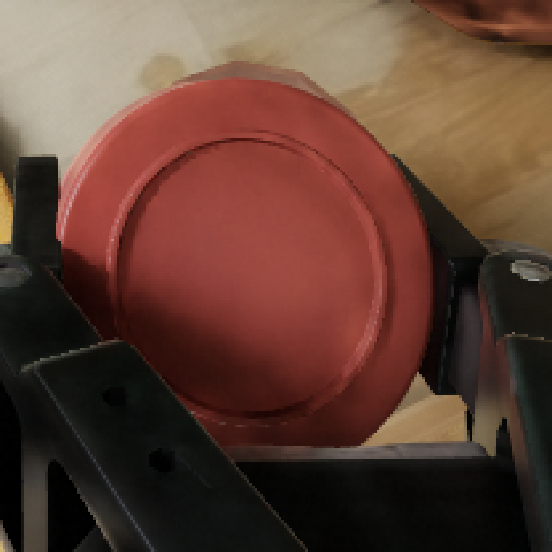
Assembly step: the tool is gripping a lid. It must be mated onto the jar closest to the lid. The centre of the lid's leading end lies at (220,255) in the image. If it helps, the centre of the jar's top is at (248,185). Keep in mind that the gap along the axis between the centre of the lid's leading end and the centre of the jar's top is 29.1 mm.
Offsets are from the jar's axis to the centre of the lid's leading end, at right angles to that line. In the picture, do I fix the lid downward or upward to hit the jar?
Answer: Fix it upward in the picture.

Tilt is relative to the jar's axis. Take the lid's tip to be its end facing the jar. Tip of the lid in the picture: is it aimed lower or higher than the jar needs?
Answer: higher

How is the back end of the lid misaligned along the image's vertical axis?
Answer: Tilted down

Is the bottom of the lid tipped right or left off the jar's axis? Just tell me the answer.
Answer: Left

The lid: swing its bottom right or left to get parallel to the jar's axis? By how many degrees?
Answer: Right, 13°

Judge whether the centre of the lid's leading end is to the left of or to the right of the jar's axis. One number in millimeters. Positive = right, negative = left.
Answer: -4.9

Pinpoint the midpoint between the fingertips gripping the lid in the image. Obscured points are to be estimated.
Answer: (199,198)

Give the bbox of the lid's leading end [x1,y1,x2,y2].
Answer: [47, 80, 392, 444]

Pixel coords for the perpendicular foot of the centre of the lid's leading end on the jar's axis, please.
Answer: (246,169)

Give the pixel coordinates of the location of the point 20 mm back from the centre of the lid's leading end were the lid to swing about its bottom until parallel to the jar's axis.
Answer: (214,252)

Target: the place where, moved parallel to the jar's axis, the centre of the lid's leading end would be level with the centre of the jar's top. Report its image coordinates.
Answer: (226,259)
